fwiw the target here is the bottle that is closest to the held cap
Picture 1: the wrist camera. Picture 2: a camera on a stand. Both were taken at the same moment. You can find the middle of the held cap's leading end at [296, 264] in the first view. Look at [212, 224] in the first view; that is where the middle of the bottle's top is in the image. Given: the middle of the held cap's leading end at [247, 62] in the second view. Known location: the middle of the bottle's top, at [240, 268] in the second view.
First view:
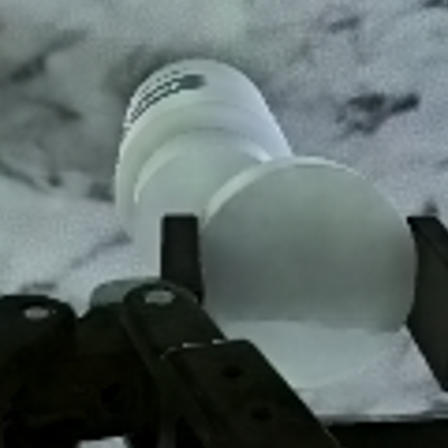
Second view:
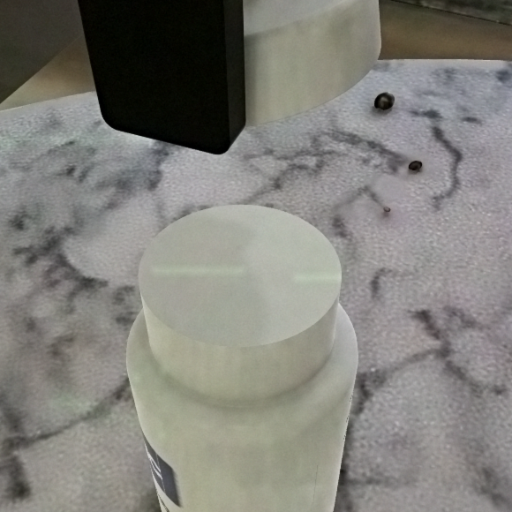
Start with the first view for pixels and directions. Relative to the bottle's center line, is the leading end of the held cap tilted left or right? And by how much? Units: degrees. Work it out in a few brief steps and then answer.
Leading end at [296, 264]
10 mm back along its center line: [304, 277]
If it were straight, that would be at [303, 285]
The difference has a component of 2.6 px right
At about 4.95 px/mm, that's 2.6 / 4.95 = 0.5 mm
Its tail end leans asin(0.5 / 10) = 3° that way, so its leading end points left
Answer: Left, 3 degrees
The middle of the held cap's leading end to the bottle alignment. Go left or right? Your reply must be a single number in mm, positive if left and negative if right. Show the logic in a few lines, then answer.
Leading end at [296, 264], bottle at [212, 224]
Gap along the axis ≈ 34.7 mm
Pushed straight on, it lands at [274, 207]
Its miss has a component of 64.3 px right
Scale that way ≈ 3.96 px/mm
Offset = 64.3 / 3.96 = 16.2 mm
Answer: 16.2
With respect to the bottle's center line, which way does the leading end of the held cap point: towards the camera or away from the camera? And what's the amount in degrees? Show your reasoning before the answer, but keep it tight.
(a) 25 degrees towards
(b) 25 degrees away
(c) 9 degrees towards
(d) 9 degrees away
If it were straight, the held cap would be seen about 26° from end-on
It's seen about 17° from end-on
Its tail end leans 26 - 17 = 9° towards the camera, so its leading end points away from the camera
Answer: d
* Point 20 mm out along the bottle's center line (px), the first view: [218, 256]
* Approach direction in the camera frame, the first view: [0.03, -0.27, 0.96]
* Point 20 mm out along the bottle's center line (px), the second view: [238, 186]
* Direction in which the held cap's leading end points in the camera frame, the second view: [0.15, 0.69, 0.71]
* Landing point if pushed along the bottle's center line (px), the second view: [249, 216]
